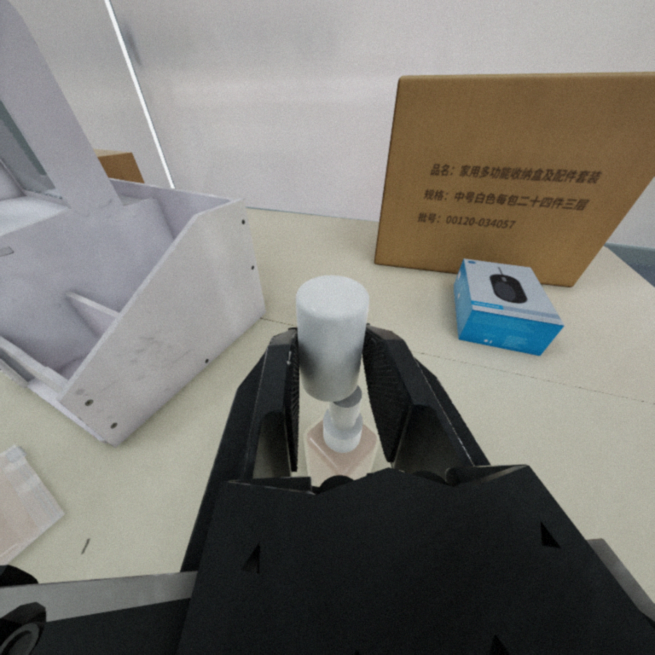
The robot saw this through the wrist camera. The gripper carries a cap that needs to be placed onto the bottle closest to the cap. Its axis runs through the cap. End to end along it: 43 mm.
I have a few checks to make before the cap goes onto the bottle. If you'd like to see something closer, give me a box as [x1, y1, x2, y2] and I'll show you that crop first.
[260, 260, 440, 440]
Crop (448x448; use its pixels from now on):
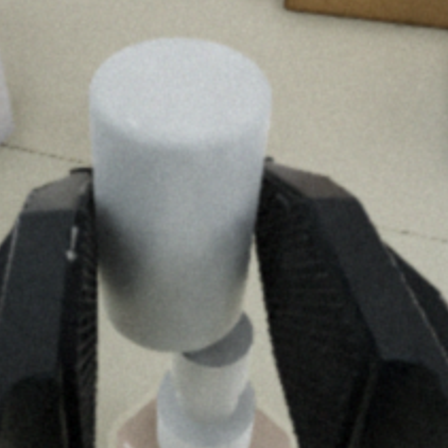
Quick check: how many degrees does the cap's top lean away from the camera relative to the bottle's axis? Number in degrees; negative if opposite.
0
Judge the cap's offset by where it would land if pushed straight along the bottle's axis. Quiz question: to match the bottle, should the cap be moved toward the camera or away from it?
Toward it
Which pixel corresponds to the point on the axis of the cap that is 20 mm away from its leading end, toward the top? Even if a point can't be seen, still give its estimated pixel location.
(175, 207)
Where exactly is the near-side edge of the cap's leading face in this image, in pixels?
(167, 354)
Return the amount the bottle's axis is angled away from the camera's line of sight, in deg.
35
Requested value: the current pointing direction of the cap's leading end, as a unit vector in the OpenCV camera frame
[-0.02, 0.75, 0.66]
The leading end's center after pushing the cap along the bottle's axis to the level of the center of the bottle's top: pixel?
(172, 318)
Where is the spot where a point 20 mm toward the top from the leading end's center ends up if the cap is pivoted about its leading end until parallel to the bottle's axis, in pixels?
(173, 206)
